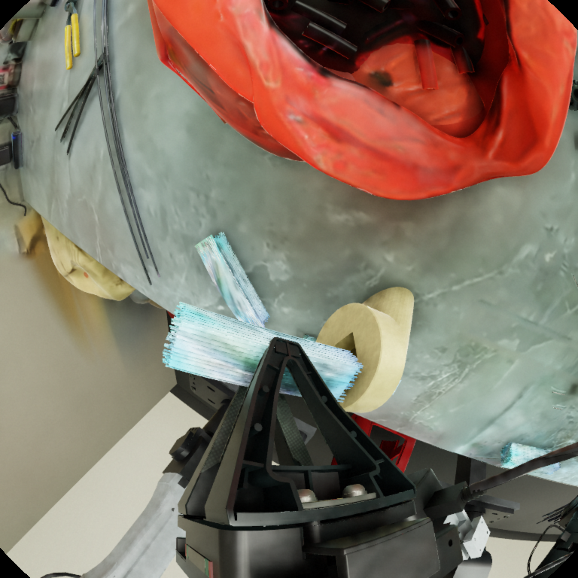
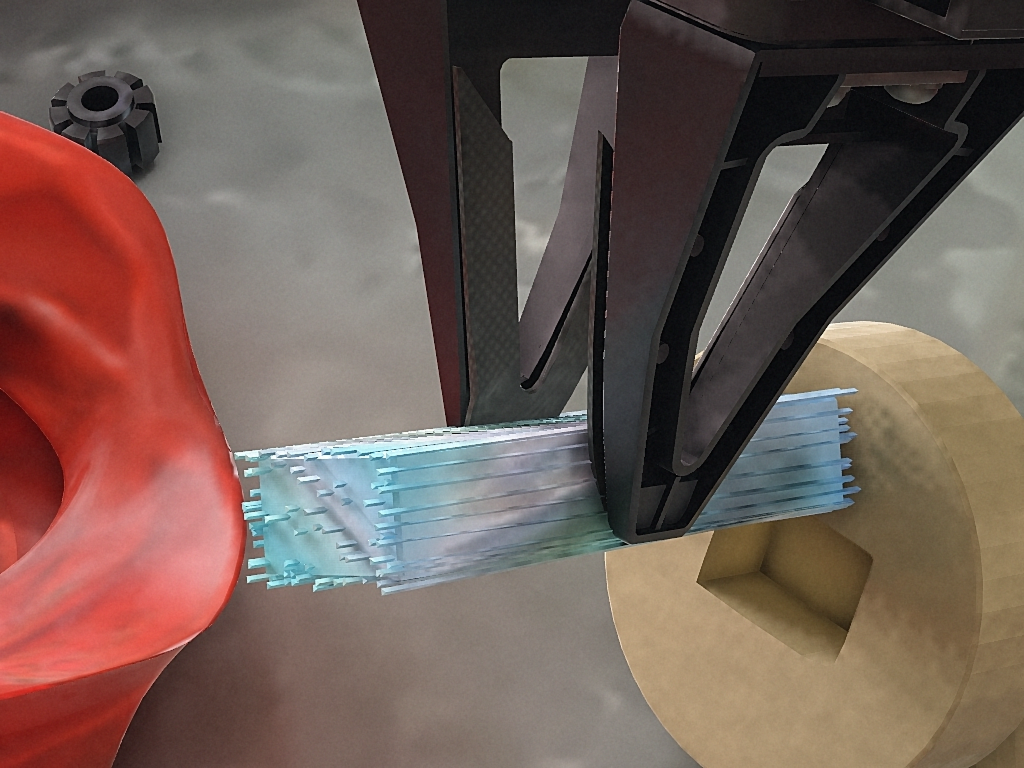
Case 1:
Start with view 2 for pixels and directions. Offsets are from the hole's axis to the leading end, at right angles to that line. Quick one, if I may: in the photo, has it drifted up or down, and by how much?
Up, 16.7 mm

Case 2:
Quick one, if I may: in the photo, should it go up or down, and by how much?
Down, 16.7 mm

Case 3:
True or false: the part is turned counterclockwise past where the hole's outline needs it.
True

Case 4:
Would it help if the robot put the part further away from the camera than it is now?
Yes

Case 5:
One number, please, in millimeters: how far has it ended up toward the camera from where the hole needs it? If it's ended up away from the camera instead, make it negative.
+6.1 mm

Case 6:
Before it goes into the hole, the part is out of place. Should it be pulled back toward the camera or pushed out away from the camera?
Pushed out

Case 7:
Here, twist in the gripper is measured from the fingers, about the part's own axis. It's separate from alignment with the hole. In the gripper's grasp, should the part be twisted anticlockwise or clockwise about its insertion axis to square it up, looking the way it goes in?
Clockwise
